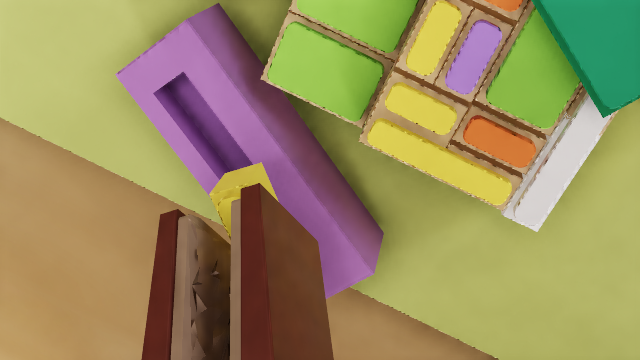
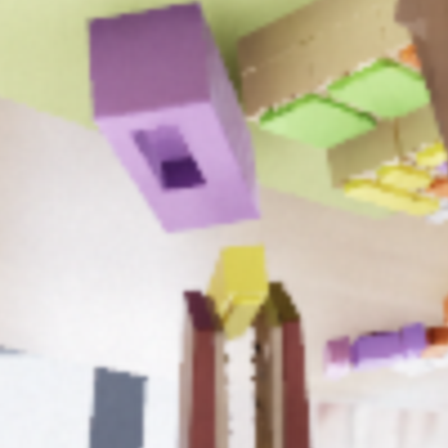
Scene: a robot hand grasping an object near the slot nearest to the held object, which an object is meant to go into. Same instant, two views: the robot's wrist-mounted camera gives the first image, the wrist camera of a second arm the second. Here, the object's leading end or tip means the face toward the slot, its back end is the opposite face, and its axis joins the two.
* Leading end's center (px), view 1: (274, 239)
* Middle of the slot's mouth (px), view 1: (215, 144)
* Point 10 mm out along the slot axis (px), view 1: (199, 161)
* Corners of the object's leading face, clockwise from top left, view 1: (224, 173), (261, 162), (322, 302), (287, 310)
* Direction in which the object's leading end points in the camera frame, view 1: [0.18, -0.41, 0.90]
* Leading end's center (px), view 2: (233, 269)
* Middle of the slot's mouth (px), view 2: (170, 160)
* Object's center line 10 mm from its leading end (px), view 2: (237, 316)
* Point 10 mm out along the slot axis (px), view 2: (174, 207)
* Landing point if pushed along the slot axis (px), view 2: (223, 188)
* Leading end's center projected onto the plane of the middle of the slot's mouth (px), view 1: (295, 201)

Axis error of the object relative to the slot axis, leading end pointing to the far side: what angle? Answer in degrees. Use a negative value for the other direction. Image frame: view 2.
-1

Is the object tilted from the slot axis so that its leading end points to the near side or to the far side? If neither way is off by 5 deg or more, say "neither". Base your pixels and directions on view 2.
neither

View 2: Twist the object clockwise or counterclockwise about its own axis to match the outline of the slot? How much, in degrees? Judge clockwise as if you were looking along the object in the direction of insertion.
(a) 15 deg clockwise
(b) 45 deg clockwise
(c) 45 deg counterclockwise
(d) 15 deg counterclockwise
d

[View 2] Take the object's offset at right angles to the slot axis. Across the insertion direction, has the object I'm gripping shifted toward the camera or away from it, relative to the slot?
It has shifted away from the camera.

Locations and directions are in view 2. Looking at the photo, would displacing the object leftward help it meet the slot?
Yes

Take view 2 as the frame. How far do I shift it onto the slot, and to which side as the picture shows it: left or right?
10 mm to the left
